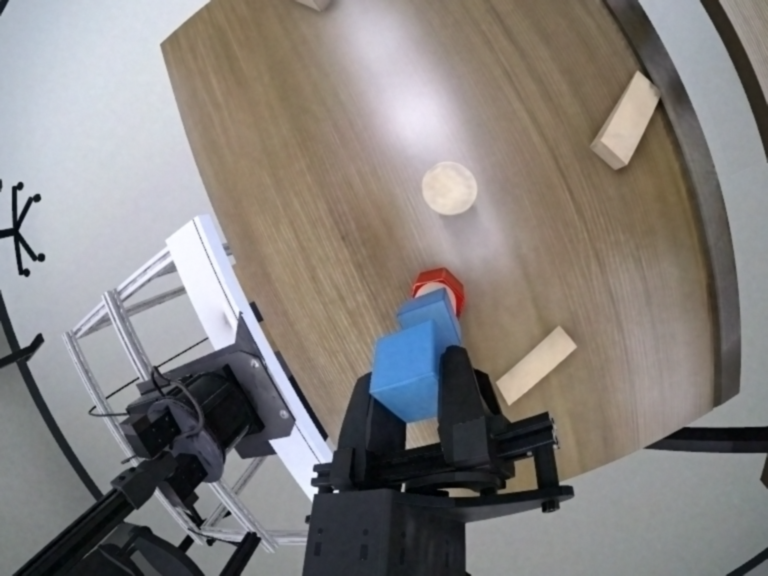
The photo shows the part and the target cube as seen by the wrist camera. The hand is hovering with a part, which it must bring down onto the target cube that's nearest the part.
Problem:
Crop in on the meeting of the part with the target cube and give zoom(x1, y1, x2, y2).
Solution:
zoom(340, 250, 520, 430)
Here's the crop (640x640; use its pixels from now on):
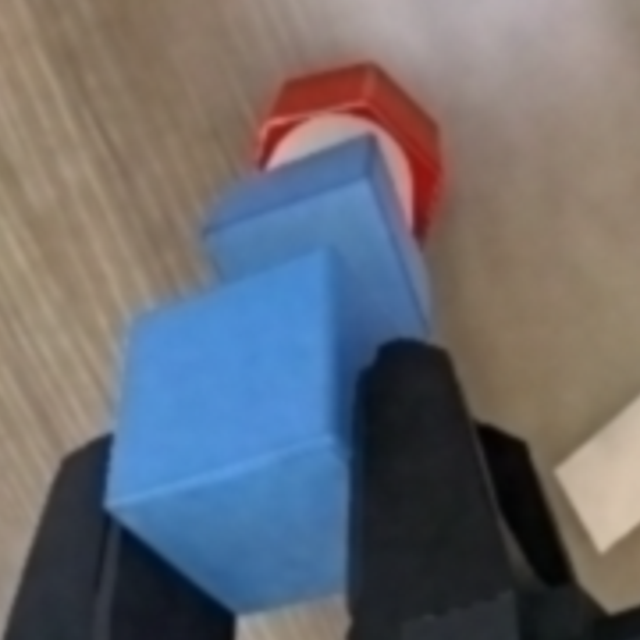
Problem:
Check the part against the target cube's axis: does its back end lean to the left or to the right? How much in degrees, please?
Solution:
9 degrees right
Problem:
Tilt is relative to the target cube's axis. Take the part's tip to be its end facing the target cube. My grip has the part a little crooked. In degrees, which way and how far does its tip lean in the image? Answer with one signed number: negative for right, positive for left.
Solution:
9°
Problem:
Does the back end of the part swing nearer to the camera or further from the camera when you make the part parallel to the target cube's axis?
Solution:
nearer
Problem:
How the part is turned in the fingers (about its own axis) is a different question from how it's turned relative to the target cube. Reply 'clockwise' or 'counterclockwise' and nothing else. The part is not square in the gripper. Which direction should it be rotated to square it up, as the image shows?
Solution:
counterclockwise
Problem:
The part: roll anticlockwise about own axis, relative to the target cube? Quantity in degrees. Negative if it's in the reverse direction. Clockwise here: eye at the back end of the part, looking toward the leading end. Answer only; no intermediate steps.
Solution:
7
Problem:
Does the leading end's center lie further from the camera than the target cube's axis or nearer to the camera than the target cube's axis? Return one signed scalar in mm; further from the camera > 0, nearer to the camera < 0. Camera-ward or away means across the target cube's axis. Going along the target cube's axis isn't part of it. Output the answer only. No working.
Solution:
-3.9
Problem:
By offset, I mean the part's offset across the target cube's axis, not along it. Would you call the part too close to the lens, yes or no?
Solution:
Yes
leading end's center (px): (286, 349)
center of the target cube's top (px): (316, 287)
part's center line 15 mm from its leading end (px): (284, 445)
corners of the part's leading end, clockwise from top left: (123, 316), (334, 236), (440, 378), (245, 441)
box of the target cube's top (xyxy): [197, 172, 433, 394]
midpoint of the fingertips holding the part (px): (286, 421)
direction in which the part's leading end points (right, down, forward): [0.08, -0.65, 0.76]
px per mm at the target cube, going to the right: 6.5
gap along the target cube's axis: 33.4 mm
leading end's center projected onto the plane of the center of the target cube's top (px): (306, 261)
